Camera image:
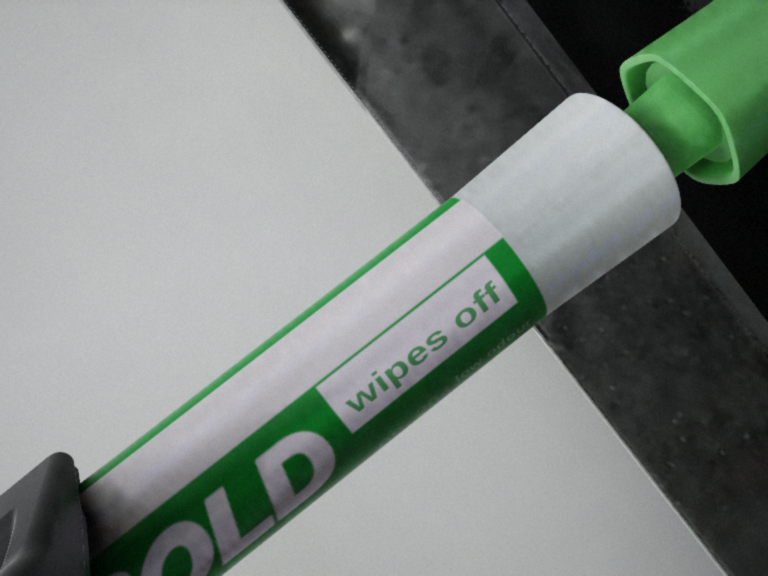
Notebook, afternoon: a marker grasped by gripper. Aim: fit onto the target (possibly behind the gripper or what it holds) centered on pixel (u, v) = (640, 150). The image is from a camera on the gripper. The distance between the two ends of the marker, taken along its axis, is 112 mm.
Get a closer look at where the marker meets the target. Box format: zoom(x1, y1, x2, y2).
zoom(368, 10, 768, 410)
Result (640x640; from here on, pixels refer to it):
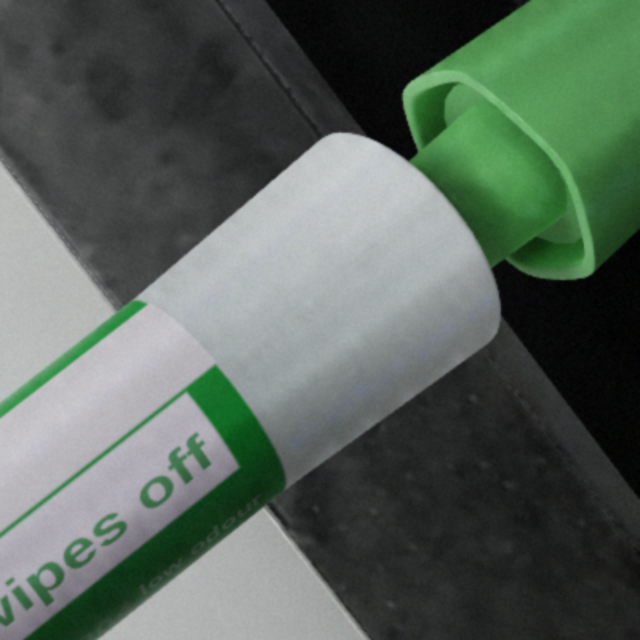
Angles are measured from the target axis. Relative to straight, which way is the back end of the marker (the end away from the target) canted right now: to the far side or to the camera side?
Camera side
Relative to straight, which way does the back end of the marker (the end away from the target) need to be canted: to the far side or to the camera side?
Far side
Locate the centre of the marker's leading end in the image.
(403, 241)
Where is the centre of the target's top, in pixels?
(436, 224)
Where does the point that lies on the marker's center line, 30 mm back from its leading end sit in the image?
(80, 495)
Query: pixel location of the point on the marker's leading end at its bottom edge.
(487, 343)
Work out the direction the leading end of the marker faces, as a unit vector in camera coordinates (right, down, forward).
[0.79, -0.61, 0.09]
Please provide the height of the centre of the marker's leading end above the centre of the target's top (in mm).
2.4 mm
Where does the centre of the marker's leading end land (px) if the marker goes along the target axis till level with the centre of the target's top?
(429, 220)
